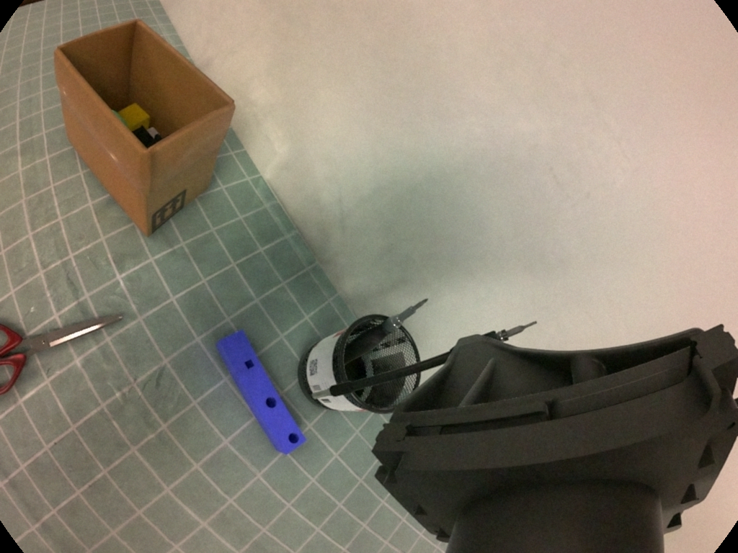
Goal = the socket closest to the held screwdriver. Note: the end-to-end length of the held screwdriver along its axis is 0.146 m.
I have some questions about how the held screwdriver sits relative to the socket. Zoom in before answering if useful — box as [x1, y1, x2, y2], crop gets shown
[250, 340, 360, 450]
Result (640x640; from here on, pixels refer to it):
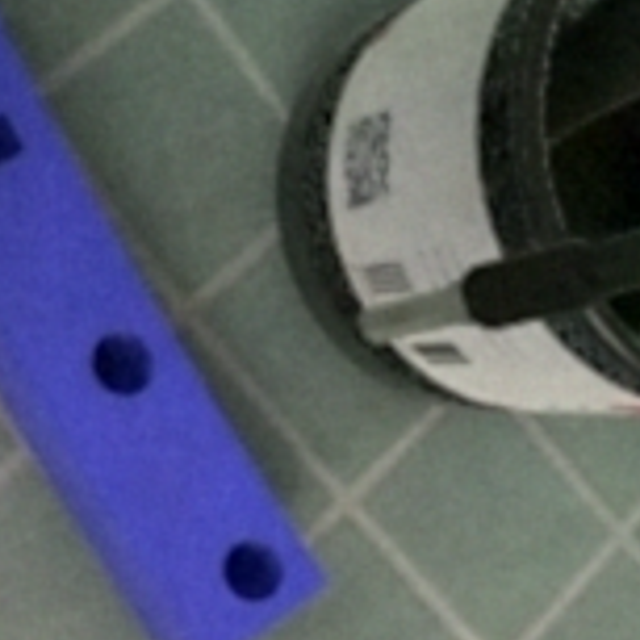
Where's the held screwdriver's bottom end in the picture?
(368, 325)
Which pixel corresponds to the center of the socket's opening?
(122, 363)
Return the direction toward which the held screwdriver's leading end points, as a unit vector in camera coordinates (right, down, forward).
[-0.86, 0.39, 0.33]
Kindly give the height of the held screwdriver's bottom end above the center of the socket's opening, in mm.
85 mm
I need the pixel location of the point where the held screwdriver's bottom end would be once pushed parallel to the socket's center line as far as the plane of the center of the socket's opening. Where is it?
(135, 337)
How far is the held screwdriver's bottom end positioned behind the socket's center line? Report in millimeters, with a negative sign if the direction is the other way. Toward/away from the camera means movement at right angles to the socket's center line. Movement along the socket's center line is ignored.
2
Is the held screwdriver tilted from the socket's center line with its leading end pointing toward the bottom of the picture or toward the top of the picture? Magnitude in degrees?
Down, 8 degrees
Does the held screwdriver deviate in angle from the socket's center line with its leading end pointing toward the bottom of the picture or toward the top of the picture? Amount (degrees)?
Down, 8 degrees
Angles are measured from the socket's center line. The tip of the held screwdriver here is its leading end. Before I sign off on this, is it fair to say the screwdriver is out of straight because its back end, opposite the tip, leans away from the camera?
Yes
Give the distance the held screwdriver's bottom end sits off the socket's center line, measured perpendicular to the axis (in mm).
5 mm
